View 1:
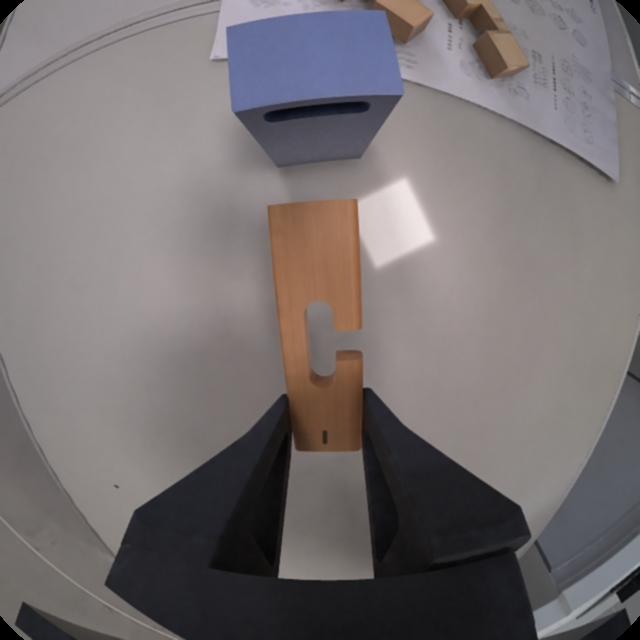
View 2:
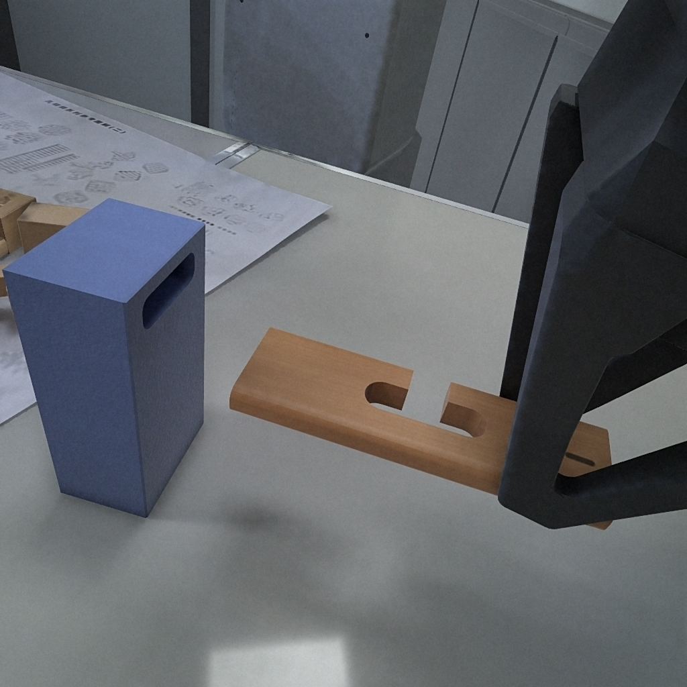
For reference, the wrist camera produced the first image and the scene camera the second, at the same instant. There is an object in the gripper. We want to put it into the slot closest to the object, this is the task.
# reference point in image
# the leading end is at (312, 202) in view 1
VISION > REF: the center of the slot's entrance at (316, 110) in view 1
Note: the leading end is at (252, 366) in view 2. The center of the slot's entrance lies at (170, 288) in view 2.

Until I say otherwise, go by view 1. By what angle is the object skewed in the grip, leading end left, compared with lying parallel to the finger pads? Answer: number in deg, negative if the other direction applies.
2
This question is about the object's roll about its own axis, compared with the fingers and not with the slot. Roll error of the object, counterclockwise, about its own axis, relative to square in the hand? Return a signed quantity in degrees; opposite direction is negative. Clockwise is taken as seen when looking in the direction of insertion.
3
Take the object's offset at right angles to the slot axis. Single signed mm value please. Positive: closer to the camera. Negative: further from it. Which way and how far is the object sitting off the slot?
-14
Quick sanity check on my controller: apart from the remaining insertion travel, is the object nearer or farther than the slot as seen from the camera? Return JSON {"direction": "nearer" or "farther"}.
{"direction": "farther"}
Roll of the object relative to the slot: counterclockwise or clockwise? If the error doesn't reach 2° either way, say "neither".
Counterclockwise
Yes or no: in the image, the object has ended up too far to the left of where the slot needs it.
Yes
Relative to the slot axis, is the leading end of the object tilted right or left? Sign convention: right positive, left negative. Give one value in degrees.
3
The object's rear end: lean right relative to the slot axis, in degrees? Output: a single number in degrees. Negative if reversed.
-3
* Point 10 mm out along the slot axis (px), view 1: (321, 144)
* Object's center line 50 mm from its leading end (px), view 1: (322, 352)
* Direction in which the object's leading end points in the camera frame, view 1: [-0.06, -0.95, -0.31]
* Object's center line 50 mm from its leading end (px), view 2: (436, 424)
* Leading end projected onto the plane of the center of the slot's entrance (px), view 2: (164, 341)
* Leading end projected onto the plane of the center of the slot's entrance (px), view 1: (302, 128)
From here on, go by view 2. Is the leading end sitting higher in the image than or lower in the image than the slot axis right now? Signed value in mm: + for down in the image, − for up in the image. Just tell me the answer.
14
